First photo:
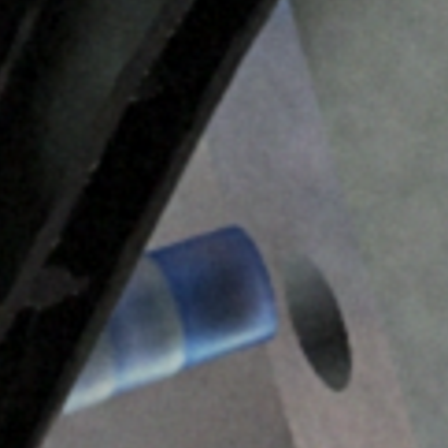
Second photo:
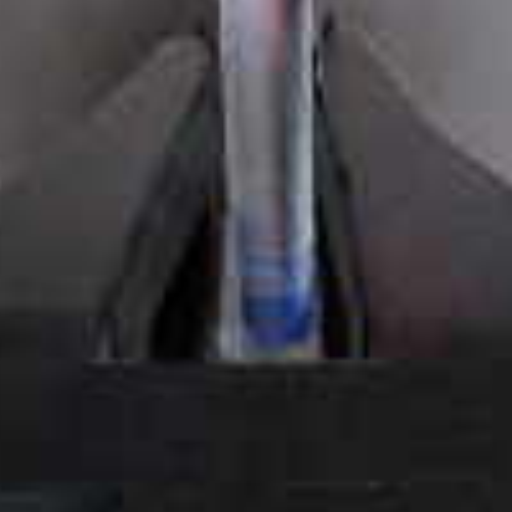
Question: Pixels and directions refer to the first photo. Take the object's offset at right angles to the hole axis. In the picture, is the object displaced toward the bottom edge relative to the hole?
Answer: No

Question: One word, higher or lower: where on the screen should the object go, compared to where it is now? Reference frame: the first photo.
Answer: lower

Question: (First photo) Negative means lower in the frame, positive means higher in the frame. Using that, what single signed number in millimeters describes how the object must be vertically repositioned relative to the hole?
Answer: -3.6 mm
